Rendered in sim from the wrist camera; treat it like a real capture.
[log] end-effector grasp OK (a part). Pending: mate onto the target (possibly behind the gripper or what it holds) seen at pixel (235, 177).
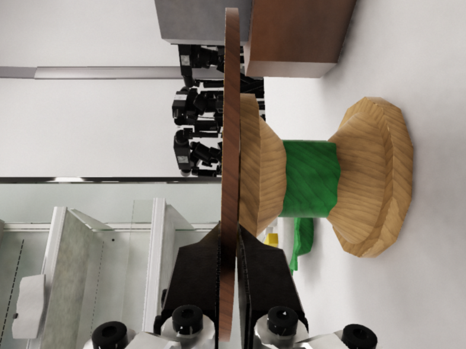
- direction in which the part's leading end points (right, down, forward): [1.00, 0.02, 0.03]

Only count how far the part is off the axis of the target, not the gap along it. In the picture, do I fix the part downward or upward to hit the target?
Fix it upward in the picture.

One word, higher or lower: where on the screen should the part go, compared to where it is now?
higher
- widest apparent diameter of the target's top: 160 px
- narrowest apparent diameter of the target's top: 8 px

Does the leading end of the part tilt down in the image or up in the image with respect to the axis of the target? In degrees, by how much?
down, 1°
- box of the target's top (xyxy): [232, 94, 240, 254]
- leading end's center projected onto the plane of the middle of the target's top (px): [237, 182]
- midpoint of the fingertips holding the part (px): [228, 224]

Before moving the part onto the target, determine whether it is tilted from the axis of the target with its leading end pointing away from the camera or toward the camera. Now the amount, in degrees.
0°

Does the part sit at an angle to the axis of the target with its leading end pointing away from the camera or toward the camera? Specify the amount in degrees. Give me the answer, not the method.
0°
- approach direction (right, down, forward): [1.00, 0.01, 0.04]
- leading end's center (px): [230, 182]
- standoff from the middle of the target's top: 3.6 mm
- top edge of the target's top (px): [236, 96]
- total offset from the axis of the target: 28.1 mm
